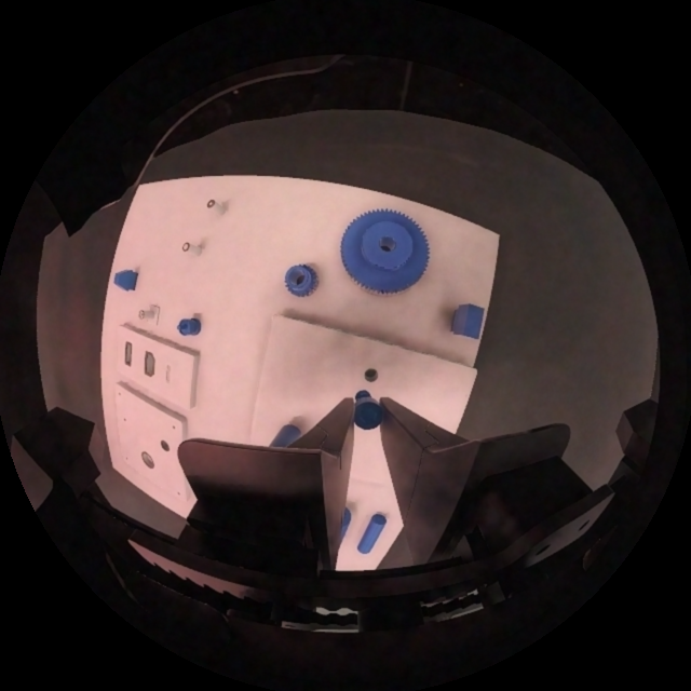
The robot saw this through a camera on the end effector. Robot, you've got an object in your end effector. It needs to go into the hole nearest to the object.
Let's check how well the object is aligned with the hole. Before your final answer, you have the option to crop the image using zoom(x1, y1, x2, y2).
zoom(310, 340, 420, 450)
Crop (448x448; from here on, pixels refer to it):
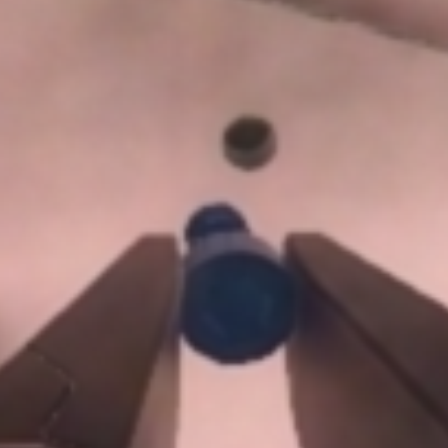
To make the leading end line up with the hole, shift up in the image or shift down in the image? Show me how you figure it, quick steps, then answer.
Leading end at (215, 232), hole at (249, 143)
Gap along the axis ≈ 34.2 mm
Pushed straight in, it lands at (211, 169)
Its miss has a component of 26.1 px down in the image
Scale that way ≈ 5.96 px/mm
Offset = 26.1 / 5.96 = 4.4 mm
Final answer: Up
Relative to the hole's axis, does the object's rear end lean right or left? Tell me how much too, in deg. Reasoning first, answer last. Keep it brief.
Leading end at (215, 232)
20 mm back along its center line: (231, 284)
If it were straight, that would be at (219, 286)
The difference has a component of 11.7 px right
At about 9.07 px/mm, that's 11.7 / 9.07 = 1.3 mm
Its rear end leans asin(1.3 / 20) = 4° that way, so its leading end points left
Final answer: 4 deg right
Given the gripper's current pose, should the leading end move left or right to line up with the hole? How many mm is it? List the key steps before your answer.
Leading end at (215, 232), hole at (249, 143)
Gap along the axis ≈ 34.2 mm
Pushed straight in, it lands at (211, 169)
Its miss has a component of 37.5 px left
Scale that way ≈ 6.13 px/mm
Offset = 37.5 / 6.13 = 6.1 mm
Final answer: 6.1 mm right
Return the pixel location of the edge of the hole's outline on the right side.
(277, 143)
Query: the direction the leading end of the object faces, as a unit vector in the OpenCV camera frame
[-0.01, -0.08, 1.00]
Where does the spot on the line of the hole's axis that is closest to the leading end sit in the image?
(263, 200)
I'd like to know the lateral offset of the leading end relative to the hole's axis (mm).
7.5
